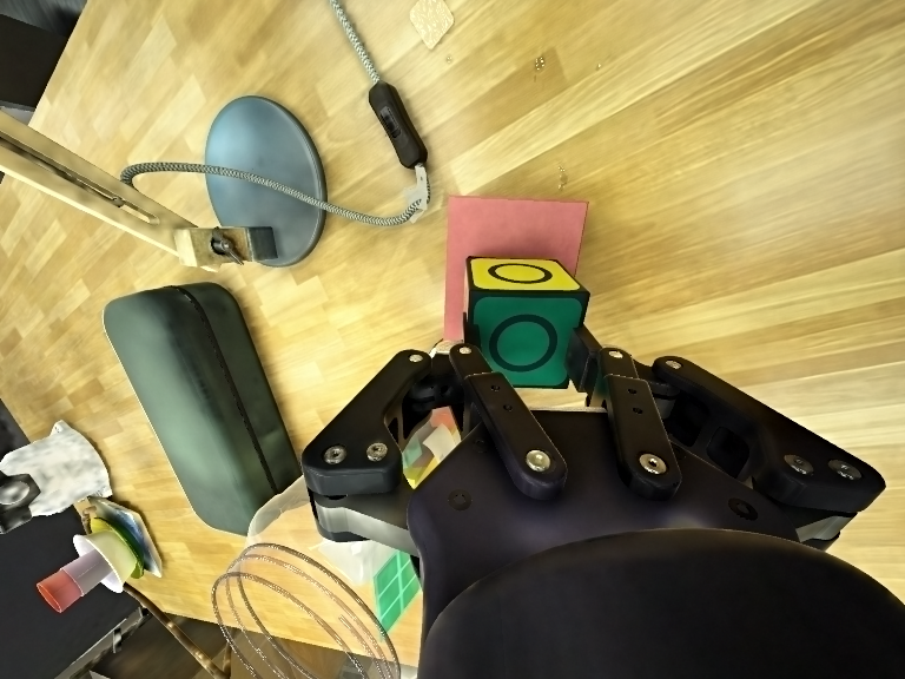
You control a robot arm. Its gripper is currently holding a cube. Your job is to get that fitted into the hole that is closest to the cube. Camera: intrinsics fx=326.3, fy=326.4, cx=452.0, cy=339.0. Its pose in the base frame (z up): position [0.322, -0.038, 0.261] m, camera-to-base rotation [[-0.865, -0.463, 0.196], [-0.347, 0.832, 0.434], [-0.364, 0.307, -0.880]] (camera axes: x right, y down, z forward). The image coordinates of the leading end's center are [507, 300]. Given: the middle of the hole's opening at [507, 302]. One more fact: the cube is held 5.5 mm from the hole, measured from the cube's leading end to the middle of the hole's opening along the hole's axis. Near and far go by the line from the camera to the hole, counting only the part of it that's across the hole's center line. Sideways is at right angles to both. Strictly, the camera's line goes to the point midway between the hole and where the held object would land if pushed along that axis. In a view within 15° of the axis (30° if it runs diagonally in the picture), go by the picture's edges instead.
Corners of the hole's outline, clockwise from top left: [467, 256], [558, 260], [544, 344], [462, 339]
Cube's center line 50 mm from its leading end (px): [521, 339]
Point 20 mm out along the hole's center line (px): [510, 311]
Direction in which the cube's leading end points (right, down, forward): [0.01, -0.48, 0.88]
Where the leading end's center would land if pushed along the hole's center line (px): [506, 298]
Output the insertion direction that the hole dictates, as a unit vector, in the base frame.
[0.29, 0.07, -0.95]
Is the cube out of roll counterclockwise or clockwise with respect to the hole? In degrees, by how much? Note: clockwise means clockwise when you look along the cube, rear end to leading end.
Counterclockwise, 1 degree
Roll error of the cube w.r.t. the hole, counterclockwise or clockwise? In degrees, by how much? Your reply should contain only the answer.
Counterclockwise, 1 degree
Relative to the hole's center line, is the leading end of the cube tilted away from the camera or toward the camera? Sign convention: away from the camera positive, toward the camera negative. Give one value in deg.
-8
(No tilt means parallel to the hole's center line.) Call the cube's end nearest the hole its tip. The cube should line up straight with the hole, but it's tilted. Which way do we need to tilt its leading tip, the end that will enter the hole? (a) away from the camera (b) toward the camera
a
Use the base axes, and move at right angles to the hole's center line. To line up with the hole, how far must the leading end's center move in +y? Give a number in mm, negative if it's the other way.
1.9
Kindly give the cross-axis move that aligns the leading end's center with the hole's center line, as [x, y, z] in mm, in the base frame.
[-1.6, 1.9, -0.3]
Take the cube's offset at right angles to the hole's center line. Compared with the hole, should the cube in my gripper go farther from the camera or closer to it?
It should go farther from the camera.
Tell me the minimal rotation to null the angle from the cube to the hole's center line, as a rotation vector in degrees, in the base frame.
[5, 6, 2]
